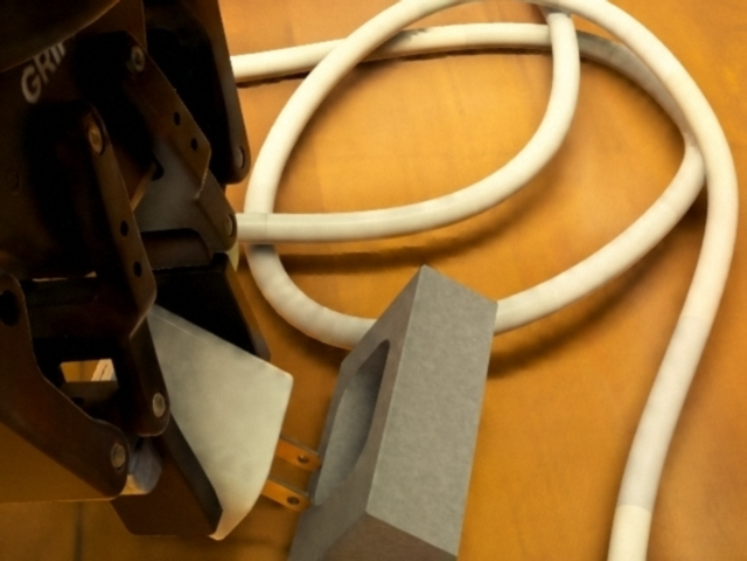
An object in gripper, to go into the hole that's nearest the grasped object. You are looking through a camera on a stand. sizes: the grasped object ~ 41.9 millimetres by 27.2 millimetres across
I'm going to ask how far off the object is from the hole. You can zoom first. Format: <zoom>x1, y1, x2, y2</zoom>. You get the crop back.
<zoom>80, 141, 500, 561</zoom>
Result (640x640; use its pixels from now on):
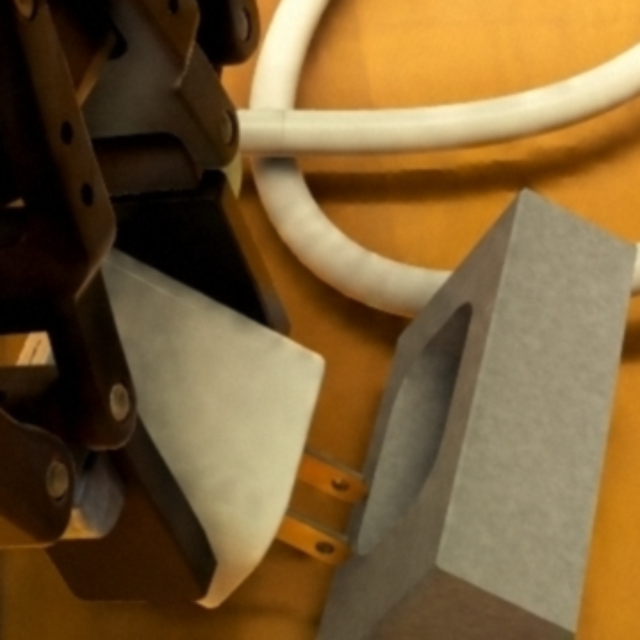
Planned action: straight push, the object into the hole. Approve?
Not yet. Tilt the object's rear end 3° to the far side, pivoting on its leading end. Move the object 18 mm toward the top of the picture and 5 mm to the near side. Then guide it straight in.
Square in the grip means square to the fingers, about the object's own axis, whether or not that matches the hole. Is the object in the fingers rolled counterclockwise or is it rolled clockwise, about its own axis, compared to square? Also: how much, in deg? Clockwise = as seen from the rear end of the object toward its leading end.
2° counterclockwise
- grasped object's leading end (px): [357, 524]
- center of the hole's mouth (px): [415, 425]
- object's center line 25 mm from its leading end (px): [219, 455]
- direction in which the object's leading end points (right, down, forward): [0.85, 0.47, 0.25]
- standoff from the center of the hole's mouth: 0 mm
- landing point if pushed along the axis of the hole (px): [358, 524]
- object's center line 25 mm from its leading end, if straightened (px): [216, 456]
